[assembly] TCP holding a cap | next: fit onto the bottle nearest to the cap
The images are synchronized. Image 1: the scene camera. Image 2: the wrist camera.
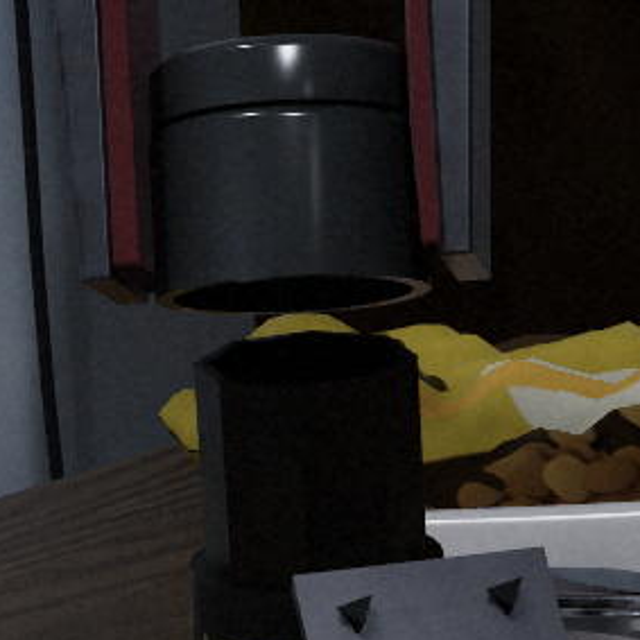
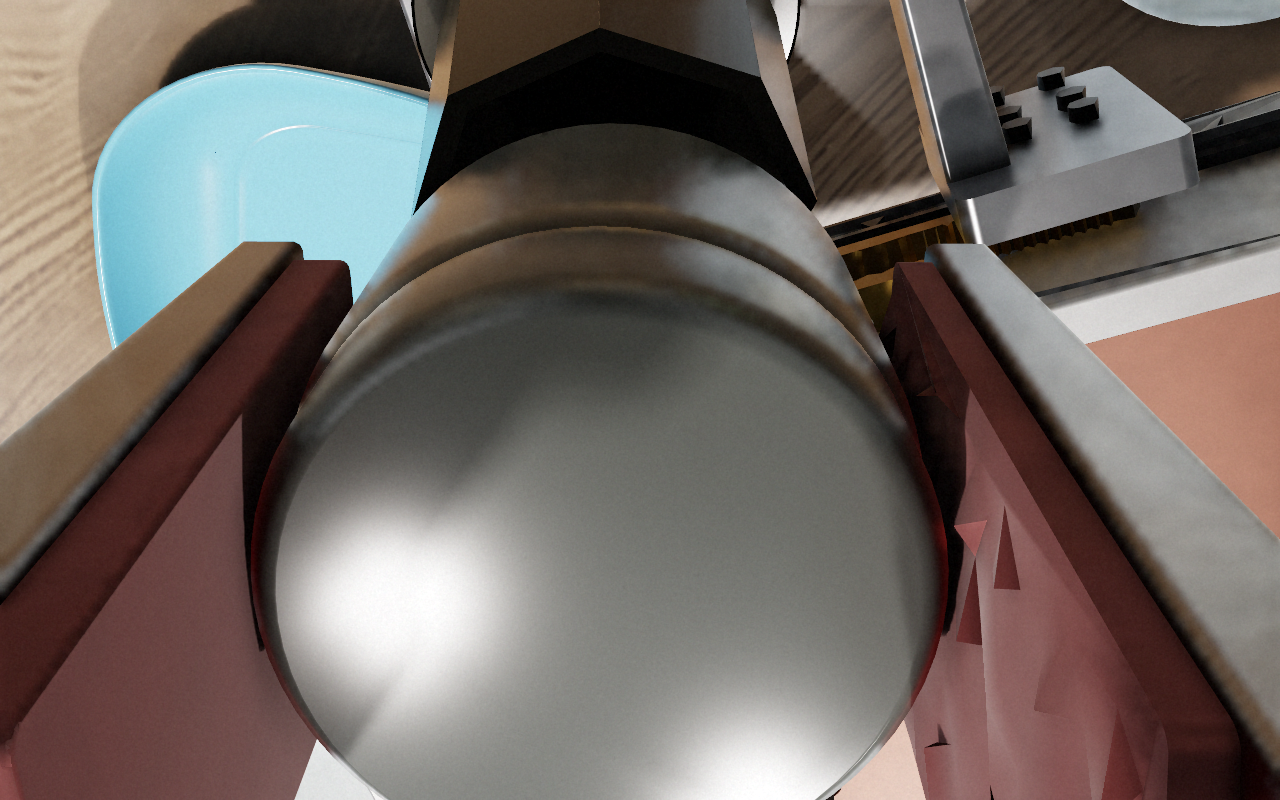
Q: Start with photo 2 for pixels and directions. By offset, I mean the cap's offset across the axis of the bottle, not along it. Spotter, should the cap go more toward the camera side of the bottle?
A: Yes
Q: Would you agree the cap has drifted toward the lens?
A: No
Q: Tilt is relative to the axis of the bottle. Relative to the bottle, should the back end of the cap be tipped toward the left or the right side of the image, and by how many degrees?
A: Toward the right side, 2 degrees
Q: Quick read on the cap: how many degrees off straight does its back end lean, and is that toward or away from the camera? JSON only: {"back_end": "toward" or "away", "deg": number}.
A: {"back_end": "toward", "deg": 22}
